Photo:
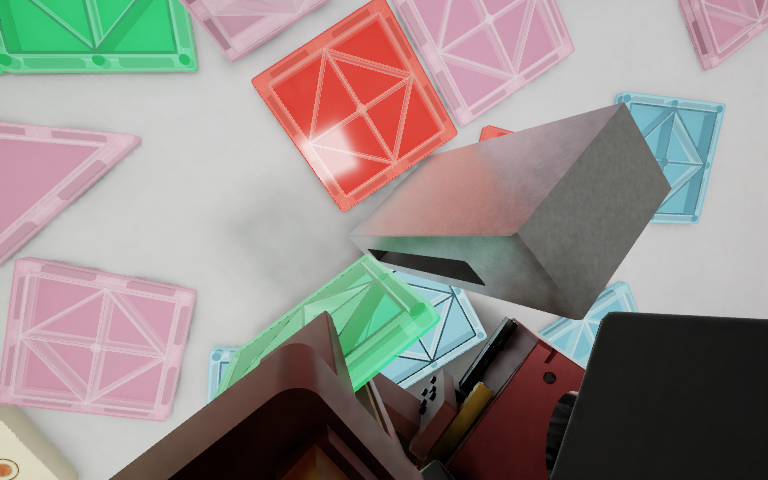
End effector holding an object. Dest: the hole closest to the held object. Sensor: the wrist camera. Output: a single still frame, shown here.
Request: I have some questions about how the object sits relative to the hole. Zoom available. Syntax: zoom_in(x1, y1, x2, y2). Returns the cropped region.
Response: zoom_in(250, 120, 540, 410)
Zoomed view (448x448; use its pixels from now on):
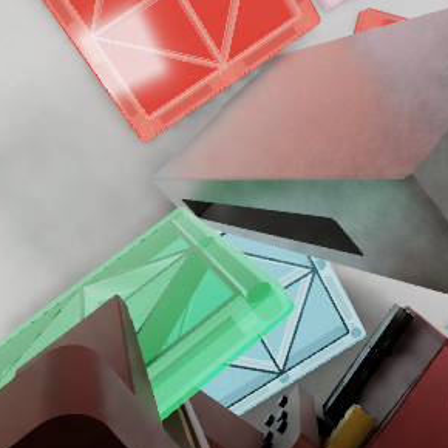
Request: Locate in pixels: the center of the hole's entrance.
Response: (242, 218)
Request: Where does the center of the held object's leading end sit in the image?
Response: (222, 240)
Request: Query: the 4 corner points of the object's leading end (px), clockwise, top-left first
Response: (181, 205), (280, 280), (298, 307), (192, 220)
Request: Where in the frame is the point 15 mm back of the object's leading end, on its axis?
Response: (170, 279)
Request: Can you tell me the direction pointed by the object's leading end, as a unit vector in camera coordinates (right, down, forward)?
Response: [0.79, -0.59, 0.14]
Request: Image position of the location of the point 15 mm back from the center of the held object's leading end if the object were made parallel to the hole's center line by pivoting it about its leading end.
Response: (178, 288)
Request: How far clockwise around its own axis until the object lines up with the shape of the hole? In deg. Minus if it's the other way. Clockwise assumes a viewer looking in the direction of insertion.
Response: -1.8
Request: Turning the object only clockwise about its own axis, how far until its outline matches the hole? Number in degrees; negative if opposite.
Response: -1.8
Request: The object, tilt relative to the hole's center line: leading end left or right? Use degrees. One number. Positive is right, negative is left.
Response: 9.7
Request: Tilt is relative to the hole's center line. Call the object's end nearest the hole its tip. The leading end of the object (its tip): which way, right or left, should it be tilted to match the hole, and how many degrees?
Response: Left, 9.7°
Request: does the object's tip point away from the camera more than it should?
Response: no
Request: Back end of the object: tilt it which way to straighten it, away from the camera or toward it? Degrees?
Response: Toward the camera, 4.5°
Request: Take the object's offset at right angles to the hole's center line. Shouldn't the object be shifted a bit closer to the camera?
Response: Yes
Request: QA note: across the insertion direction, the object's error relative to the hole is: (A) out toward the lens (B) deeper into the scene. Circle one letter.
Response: B
